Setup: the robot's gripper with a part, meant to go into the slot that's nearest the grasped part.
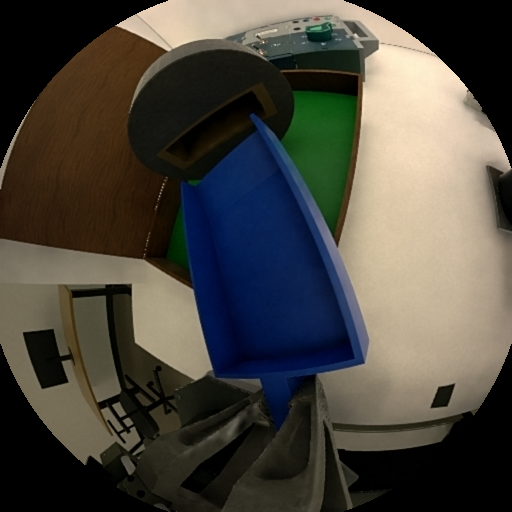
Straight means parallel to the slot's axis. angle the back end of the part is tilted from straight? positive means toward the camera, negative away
+9°
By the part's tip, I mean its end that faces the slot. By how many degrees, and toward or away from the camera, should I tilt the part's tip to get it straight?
9 degrees, toward the camera.
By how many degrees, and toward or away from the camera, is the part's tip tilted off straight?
9 degrees, away from the camera.
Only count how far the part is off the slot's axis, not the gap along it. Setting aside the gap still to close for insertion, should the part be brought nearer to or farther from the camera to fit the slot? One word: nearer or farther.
nearer
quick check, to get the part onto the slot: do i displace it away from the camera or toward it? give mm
toward the camera, 10.2 mm
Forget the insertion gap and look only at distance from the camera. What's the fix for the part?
Move it toward the camera.
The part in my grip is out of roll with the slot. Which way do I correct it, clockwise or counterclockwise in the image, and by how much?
Clockwise, by 11°.
